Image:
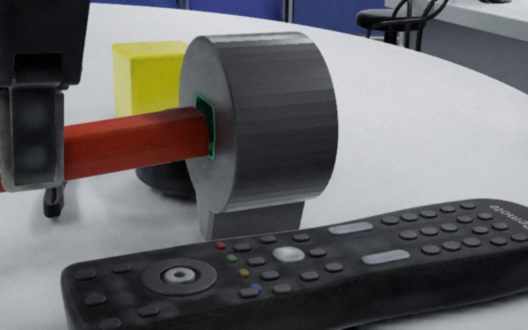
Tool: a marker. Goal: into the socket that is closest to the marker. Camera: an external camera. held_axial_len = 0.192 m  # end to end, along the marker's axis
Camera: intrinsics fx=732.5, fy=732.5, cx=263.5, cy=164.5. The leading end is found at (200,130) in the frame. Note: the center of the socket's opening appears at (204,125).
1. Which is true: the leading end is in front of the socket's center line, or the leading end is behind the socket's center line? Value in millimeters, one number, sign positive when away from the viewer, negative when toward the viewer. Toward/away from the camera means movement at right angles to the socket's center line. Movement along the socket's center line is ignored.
-2.4
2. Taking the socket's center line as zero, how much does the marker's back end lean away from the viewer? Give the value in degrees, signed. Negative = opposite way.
1
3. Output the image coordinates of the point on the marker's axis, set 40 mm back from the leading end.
(104,146)
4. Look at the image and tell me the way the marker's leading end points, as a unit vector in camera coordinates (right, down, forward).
[0.91, -0.18, 0.37]
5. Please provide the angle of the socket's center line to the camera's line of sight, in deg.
72 degrees
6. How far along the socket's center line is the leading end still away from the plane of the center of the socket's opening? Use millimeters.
2.5 mm
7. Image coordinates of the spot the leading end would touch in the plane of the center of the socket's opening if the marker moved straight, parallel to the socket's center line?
(206,129)
